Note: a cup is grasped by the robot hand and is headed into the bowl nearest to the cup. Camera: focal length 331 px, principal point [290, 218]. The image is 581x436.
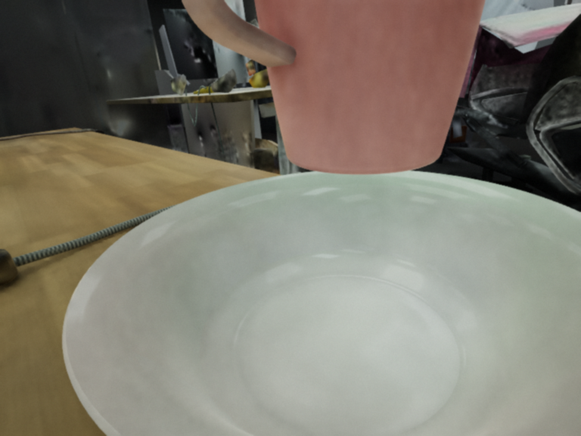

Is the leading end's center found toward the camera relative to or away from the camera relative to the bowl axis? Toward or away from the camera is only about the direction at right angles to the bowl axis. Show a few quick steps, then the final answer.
Leading end at [360, 156], bowl at [338, 231]
Gap along the axis ≈ 22.1 mm
Pushed straight in, it lands at [360, 216]
Its miss has a component of 14.5 px away from the camera
Scale that way ≈ 1.17 px/mm
Offset = 14.5 / 1.17 = 12.4 mm
Answer: Away
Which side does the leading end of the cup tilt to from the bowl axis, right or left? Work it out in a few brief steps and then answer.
Leading end at [360, 156]
30 mm back along its center line: [362, 57]
If it were straight, that would be at [359, 58]
The difference has a component of 3.0 px right
At about 3.39 px/mm, that's 3.0 / 3.39 = 0.9 mm
Its top leans asin(0.9 / 30) = 2° that way, so its leading end points left
Answer: Left
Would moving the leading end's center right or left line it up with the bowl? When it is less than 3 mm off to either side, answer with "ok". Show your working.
Leading end at [360, 156], bowl at [338, 231]
Gap along the axis ≈ 22.1 mm
Pushed straight in, it lands at [360, 216]
Its miss has a component of 21.8 px right
Scale that way ≈ 2.92 px/mm
Offset = 21.8 / 2.92 = 7.5 mm
Answer: Left
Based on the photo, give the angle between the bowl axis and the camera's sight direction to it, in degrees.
65
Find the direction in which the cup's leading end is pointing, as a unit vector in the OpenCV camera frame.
[0.05, 0.92, 0.39]
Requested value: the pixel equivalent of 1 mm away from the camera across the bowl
1.3
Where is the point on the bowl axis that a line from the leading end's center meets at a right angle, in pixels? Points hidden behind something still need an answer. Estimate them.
[336, 166]
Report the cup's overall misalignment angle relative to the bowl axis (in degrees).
2
